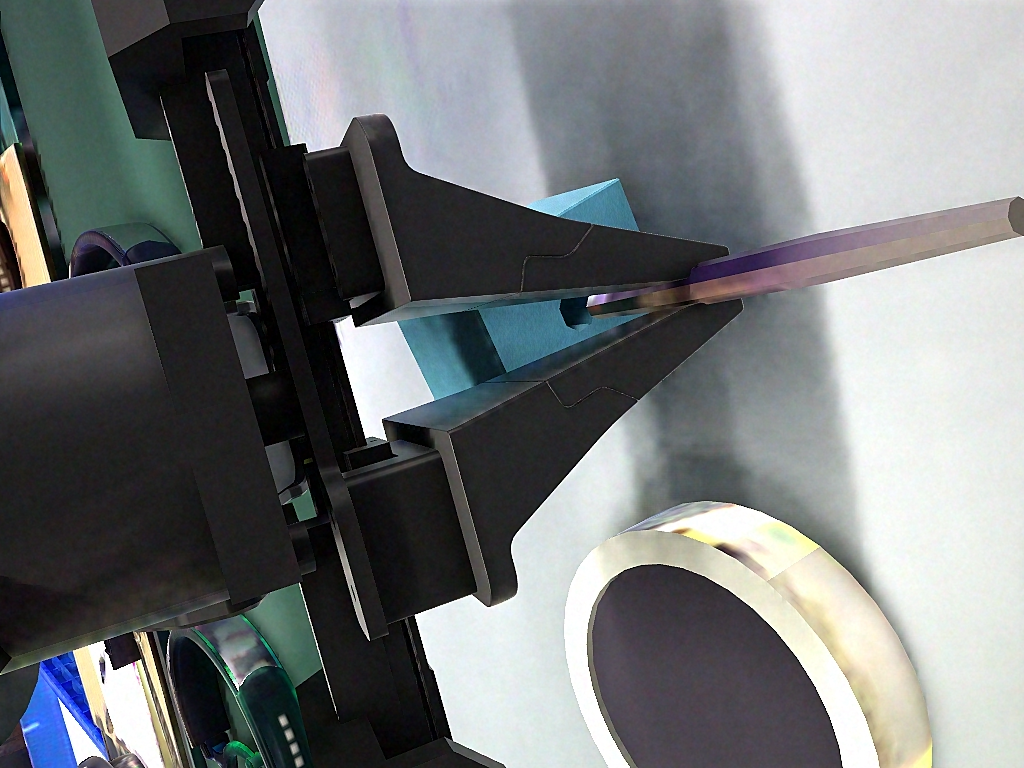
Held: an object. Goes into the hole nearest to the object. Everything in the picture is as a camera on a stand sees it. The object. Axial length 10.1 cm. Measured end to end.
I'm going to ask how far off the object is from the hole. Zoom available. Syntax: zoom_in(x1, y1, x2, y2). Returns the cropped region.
zoom_in(520, 230, 700, 410)
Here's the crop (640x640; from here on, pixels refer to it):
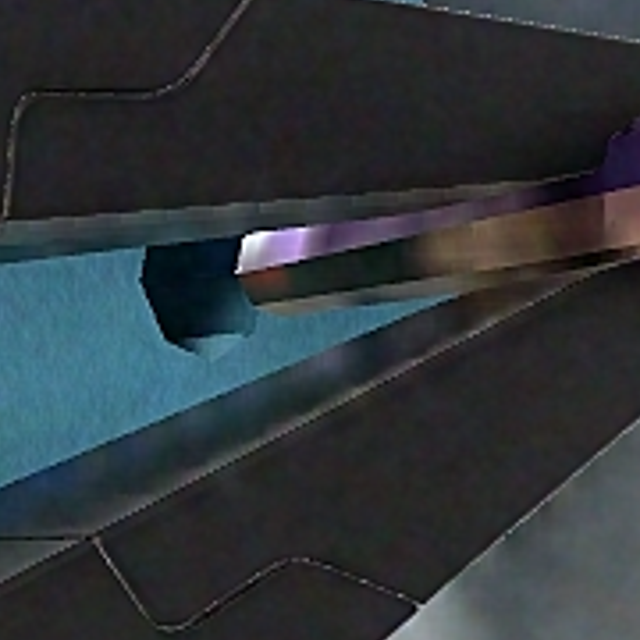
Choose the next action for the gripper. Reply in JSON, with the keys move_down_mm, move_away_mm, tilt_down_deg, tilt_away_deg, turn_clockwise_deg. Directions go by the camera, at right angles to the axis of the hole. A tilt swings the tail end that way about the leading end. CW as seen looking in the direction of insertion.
{"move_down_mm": -0.2, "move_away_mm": 0.2, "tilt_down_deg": 2, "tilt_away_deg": 12, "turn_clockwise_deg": 0}
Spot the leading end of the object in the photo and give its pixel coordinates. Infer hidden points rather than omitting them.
(276, 269)
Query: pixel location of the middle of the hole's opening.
(204, 275)
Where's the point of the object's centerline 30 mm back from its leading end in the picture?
(561, 209)
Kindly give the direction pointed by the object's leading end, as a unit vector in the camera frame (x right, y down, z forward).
[-0.44, 0.03, 0.90]
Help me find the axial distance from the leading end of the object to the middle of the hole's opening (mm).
7 mm
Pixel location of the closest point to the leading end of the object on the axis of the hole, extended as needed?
(277, 265)
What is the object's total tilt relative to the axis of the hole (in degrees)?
13°
